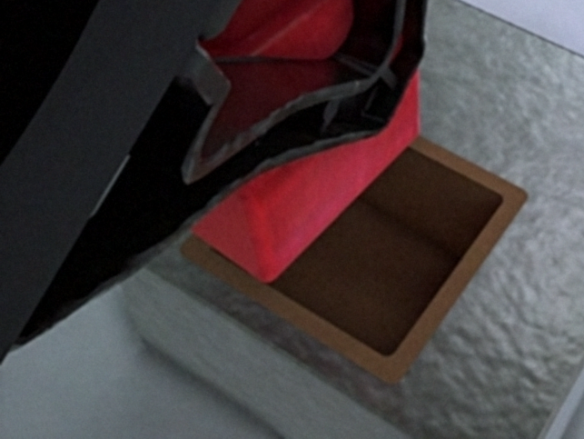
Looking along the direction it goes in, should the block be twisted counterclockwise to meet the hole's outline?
Yes.
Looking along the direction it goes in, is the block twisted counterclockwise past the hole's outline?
No.
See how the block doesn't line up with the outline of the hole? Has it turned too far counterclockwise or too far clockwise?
clockwise
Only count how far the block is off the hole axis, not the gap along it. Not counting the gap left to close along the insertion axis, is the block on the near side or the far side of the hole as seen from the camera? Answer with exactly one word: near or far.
near
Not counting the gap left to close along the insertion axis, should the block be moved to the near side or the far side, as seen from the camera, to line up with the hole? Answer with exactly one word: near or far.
far
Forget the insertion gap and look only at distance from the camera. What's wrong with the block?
Too close to the camera.
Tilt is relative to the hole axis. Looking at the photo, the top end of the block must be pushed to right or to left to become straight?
right
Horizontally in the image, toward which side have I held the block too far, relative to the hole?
The left.
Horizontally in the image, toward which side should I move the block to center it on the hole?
The right.
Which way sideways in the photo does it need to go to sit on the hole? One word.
right
